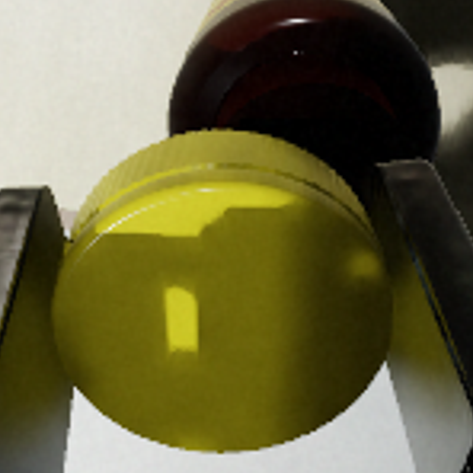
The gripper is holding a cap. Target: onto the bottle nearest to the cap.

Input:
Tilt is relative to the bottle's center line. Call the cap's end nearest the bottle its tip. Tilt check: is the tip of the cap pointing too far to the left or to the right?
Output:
left
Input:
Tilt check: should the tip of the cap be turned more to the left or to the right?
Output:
right
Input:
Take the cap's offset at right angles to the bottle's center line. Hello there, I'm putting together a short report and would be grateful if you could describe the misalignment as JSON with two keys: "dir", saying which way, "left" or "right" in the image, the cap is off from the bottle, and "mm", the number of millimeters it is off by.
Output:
{"dir": "left", "mm": 12}
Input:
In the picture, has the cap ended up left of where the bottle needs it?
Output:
Yes
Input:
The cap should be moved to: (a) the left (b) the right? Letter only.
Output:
b
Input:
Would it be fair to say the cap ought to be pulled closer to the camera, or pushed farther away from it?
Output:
pulled
